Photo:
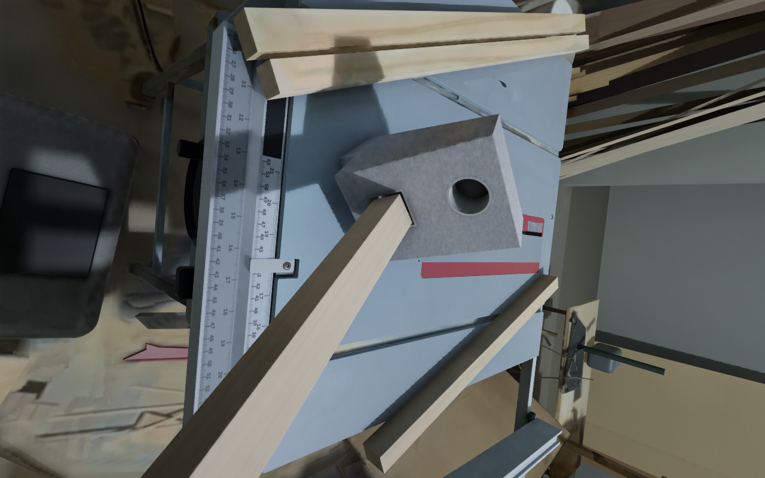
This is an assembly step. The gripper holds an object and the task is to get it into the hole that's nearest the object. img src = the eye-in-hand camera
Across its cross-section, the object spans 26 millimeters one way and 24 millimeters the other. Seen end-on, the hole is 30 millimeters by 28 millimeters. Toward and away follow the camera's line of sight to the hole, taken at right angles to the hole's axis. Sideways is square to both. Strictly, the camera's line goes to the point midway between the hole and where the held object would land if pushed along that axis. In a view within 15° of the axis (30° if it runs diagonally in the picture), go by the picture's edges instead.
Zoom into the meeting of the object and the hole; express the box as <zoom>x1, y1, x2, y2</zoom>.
<zoom>300, 150, 440, 290</zoom>
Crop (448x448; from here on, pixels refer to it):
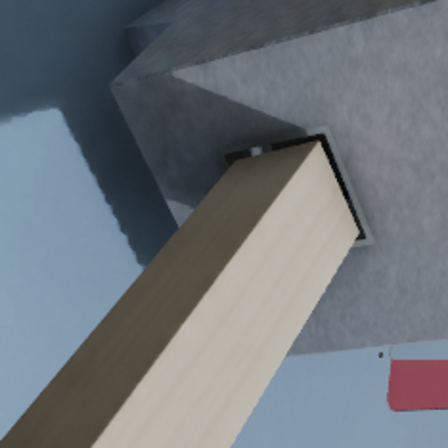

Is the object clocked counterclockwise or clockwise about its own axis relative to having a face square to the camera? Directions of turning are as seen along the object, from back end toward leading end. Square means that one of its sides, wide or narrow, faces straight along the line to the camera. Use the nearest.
clockwise

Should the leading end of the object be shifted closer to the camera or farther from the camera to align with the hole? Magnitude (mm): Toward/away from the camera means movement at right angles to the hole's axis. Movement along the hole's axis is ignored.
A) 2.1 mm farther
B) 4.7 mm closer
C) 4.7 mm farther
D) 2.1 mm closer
A

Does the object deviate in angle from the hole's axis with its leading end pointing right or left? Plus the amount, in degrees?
2° right

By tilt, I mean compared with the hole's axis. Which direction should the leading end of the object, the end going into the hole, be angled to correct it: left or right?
left

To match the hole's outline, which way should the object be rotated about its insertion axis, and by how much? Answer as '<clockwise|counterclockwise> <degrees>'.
clockwise 2

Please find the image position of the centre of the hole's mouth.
(295, 196)

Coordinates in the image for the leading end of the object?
(297, 196)

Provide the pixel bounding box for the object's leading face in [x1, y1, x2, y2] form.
[235, 139, 360, 248]

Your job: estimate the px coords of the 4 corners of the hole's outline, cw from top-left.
(223, 154), (324, 132), (367, 238), (269, 254)

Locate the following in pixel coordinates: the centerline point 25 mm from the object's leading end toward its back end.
(258, 250)

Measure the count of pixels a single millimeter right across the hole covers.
4.1

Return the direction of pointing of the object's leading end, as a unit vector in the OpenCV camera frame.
[0.38, -0.56, 0.74]

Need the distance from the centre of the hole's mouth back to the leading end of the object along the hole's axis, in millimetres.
2.1

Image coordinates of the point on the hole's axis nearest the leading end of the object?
(292, 201)

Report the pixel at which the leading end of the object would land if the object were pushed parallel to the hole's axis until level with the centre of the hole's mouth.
(300, 191)

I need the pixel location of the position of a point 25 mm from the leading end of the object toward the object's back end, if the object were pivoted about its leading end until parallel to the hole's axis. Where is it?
(261, 252)
